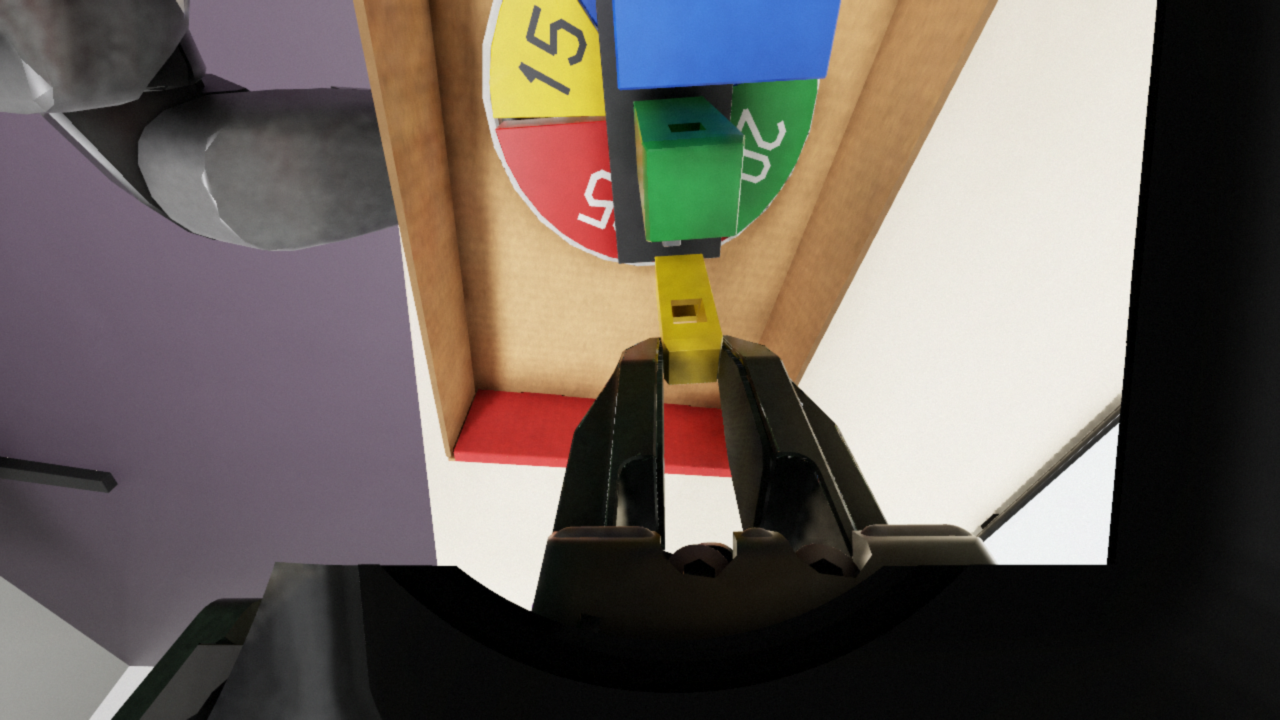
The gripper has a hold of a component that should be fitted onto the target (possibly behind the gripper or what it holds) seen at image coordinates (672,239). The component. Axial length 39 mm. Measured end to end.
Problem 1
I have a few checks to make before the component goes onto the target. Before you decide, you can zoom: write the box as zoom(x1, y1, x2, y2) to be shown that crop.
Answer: zoom(580, 210, 730, 360)
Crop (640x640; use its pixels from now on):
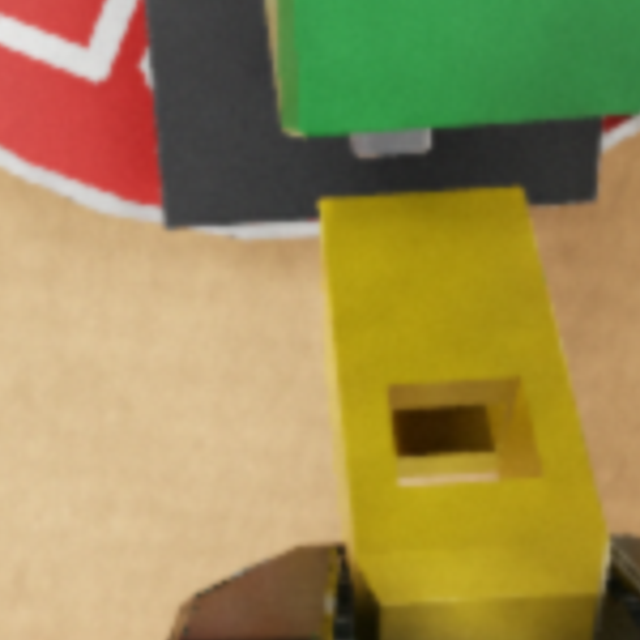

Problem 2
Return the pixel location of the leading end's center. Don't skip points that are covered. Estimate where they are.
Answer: (419, 276)

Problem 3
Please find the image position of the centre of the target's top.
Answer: (394, 126)

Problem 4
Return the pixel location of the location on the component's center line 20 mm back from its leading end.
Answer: (449, 457)

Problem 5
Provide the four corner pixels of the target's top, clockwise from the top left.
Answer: (358, 94), (429, 90), (428, 157), (359, 161)

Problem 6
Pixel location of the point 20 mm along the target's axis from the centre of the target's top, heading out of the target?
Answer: (421, 237)

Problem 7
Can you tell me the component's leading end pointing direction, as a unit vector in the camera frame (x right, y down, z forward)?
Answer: [-0.03, -0.72, 0.70]

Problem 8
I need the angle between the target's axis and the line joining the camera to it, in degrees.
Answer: 24.1

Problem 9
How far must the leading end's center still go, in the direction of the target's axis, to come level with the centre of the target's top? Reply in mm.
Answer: 25.4 mm

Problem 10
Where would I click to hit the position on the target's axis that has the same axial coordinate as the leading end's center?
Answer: (430, 272)

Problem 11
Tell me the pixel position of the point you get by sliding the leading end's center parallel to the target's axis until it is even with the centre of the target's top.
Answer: (384, 129)

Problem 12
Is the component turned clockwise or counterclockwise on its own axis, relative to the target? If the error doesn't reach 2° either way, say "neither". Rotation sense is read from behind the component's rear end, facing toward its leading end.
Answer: neither

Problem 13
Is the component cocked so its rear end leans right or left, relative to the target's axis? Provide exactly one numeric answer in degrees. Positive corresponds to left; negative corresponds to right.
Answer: +2.4

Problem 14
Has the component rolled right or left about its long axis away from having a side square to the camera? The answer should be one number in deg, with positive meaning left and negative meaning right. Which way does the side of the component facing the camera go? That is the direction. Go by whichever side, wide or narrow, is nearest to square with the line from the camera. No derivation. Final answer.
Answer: -8.4

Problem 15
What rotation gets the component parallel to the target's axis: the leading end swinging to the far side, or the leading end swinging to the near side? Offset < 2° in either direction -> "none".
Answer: Far side

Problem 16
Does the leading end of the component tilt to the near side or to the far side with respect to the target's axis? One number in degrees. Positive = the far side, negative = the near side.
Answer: -6.5
